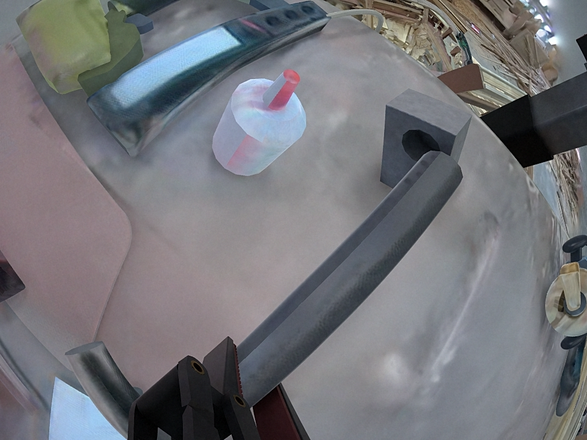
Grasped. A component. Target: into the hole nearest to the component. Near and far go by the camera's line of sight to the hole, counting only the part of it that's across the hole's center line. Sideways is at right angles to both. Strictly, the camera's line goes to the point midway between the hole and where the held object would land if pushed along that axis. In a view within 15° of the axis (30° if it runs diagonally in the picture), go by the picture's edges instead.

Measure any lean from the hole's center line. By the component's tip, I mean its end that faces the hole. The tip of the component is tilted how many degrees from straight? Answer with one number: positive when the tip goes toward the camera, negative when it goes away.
+5.3°

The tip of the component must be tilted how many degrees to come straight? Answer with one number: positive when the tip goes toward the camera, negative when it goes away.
-5.3°

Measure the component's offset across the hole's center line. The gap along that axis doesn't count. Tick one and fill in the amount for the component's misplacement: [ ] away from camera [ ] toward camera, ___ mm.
Toward camera, 16.5 mm

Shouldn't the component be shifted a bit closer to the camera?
No
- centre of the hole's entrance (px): [420, 147]
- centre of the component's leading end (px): [442, 168]
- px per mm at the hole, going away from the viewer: 0.8
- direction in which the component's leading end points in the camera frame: [0.71, -0.66, 0.23]
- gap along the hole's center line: 19.3 mm
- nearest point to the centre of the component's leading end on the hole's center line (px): [410, 158]
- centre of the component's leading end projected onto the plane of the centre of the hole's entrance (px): [451, 157]
